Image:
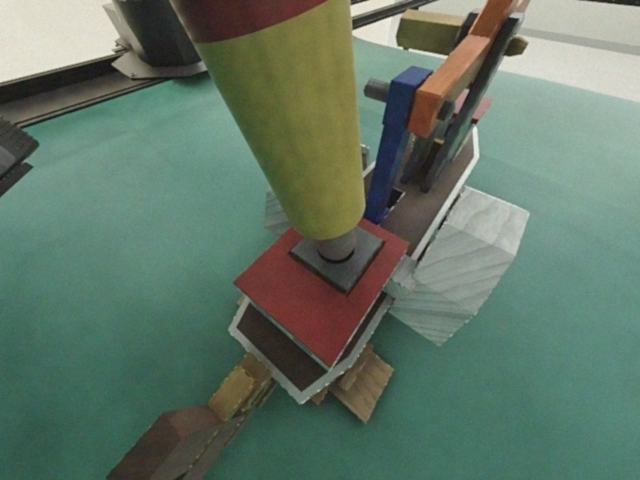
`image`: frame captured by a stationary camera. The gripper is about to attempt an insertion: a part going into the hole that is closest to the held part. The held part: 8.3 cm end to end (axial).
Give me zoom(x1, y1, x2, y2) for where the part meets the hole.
zoom(200, 80, 430, 310)
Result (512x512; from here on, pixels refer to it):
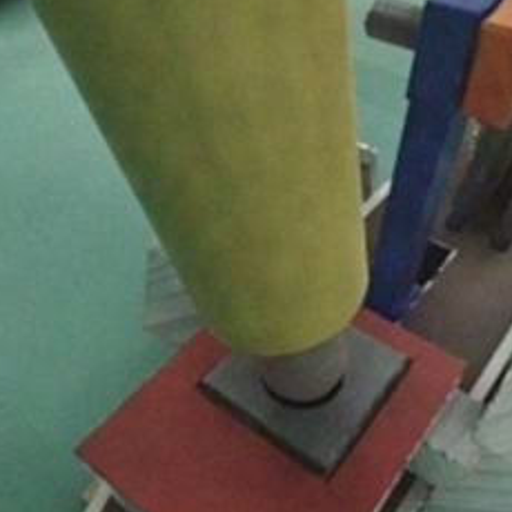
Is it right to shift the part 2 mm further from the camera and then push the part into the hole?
No. Tilt the part's upper end 11° to the right, pivoting on its bottom. Then make that move, and push it straight in.
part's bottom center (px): [305, 369]
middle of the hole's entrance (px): [302, 371]
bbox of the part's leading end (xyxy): [267, 337, 344, 404]
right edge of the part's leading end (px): [344, 368]
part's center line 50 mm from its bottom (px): [210, 48]
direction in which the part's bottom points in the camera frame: [0.22, 0.54, 0.81]
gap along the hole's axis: 4 mm
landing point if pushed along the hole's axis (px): [304, 381]
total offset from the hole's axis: 2 mm
